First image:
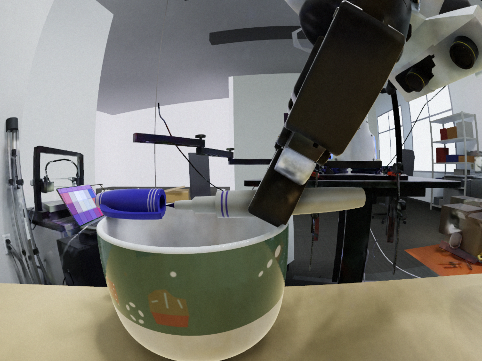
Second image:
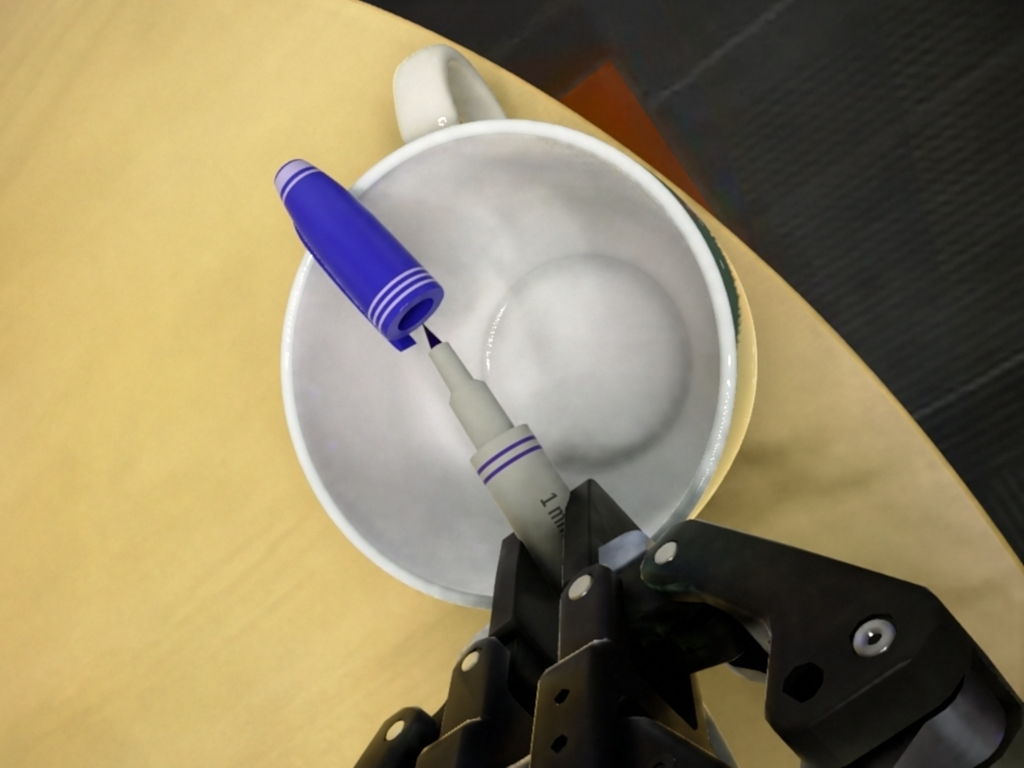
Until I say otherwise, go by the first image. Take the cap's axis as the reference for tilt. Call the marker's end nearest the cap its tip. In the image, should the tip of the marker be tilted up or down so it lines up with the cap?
up

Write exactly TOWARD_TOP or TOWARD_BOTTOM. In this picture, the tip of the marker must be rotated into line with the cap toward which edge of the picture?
TOWARD_TOP

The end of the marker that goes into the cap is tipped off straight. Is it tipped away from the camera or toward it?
away

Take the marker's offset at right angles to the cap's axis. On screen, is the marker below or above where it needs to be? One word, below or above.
below

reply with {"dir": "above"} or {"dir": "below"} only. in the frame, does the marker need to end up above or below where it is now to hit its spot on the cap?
{"dir": "above"}
